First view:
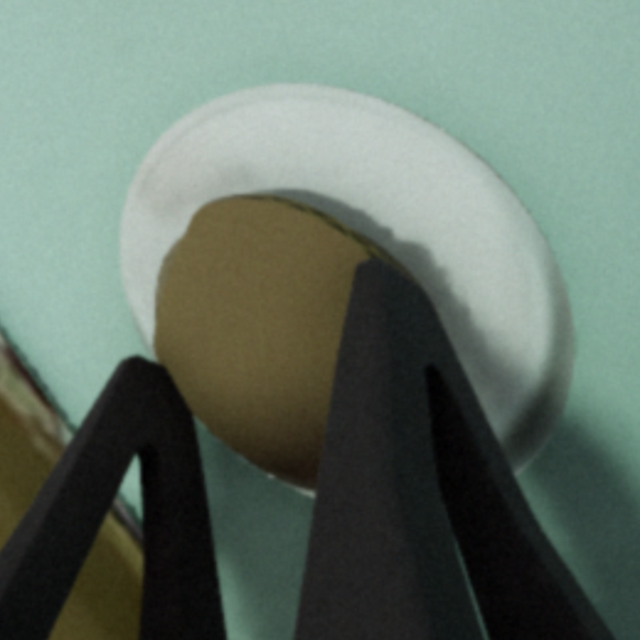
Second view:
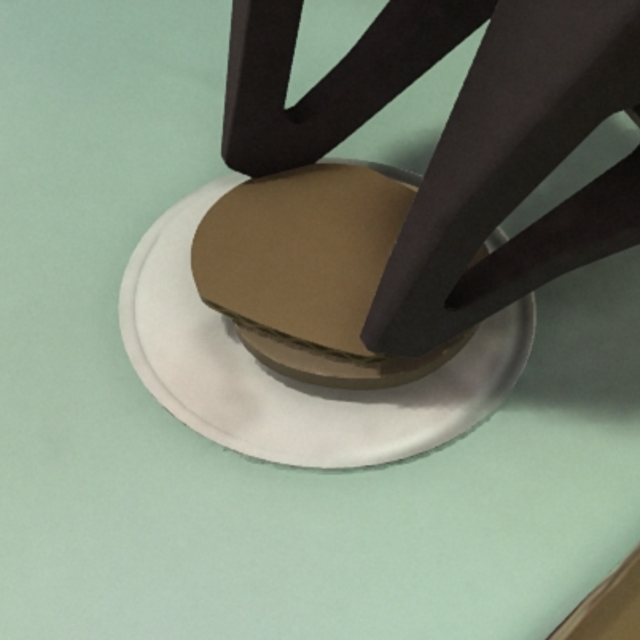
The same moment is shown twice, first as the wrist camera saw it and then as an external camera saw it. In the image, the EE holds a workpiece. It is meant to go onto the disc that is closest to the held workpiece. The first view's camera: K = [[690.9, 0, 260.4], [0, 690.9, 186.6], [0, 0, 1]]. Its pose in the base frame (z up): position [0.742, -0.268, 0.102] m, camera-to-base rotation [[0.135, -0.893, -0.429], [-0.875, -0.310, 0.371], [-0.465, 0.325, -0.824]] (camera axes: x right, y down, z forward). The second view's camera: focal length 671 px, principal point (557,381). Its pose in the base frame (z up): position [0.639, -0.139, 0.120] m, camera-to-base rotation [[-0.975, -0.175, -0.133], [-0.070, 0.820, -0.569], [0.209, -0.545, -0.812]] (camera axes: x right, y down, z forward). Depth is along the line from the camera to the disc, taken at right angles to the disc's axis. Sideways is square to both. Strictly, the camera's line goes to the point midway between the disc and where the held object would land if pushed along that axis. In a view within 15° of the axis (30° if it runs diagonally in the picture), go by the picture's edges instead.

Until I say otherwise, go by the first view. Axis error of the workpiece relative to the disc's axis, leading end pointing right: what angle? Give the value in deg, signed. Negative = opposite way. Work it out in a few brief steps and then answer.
Leading end at (278,339)
10 mm back along its center line: (250,371)
If it were straight, that would be at (250,371)
The difference has a component of 0.1 px left
At about 6.39 px/mm, that's 0.1 / 6.39 = 0.0 mm
Its tail end leans asin(0.0 / 10) = 0° that way
So: 0
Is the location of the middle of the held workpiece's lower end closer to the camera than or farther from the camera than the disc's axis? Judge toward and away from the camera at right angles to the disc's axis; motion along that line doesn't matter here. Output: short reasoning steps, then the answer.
The first view: leading end at (278,339), disc at (286,358)
The second view: leading end at (337,261), disc at (360,265)
Let g be the gap along the axis, d the offset away from the first view's camera, and s the offset to the right in the first view
s ≈ -3.0 mm
In the first view it looks -1.6 mm out along the axis: 0.68 g + 0.74 d + 0.01 s = -1.6
In the second view it looks 0.8 mm out along the axis: 0.68 g - 0.45 d + 0.58 s = 0.8
Solving: g = 1.4 mm, d = -3.5 mm
So: Closer
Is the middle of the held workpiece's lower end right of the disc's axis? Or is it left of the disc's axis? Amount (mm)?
Left, 3.0 mm
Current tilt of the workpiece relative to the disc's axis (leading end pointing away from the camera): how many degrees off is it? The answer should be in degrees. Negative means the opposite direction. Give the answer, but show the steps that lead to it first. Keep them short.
Leading end at (278,339)
10 mm back along its center line: (250,371)
If it were straight, that would be at (250,371)
The difference has a component of 0.8 px farther from the camera
At about 4.54 px/mm, that's 0.8 / 4.54 = 0.2 mm
Its tail end leans asin(0.2 / 10) = 1° that way, so its leading end points closer to the camera
So: -1
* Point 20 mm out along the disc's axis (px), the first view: (228,428)
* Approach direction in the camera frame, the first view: [0.46, -0.33, 0.82]
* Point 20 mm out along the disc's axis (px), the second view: (357,191)
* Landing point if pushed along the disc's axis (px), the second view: (337,266)
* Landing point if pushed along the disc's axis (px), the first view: (282,334)
